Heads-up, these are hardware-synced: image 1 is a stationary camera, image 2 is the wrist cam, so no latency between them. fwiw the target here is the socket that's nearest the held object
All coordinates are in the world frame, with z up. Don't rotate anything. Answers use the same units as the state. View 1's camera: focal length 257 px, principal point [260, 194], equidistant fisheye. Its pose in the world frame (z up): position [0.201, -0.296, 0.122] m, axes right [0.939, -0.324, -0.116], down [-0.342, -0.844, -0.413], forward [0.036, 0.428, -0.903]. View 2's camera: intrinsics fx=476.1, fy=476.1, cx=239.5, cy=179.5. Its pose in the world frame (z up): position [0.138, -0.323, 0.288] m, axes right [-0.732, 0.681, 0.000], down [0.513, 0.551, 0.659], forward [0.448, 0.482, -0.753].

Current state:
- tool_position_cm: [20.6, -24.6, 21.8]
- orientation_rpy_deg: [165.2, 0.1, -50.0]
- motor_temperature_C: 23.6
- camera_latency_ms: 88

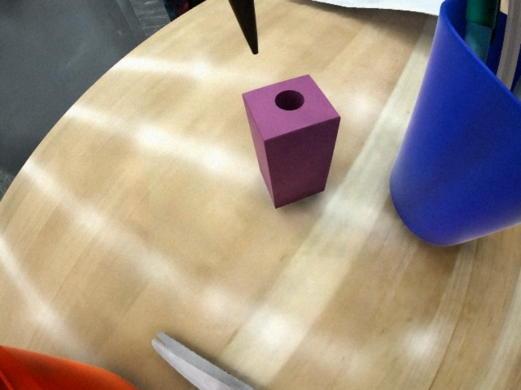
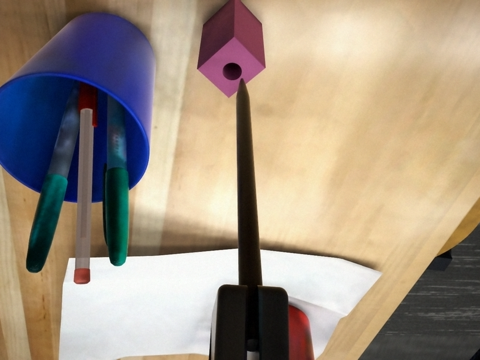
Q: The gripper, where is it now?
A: [20.6, -24.6, 21.8]
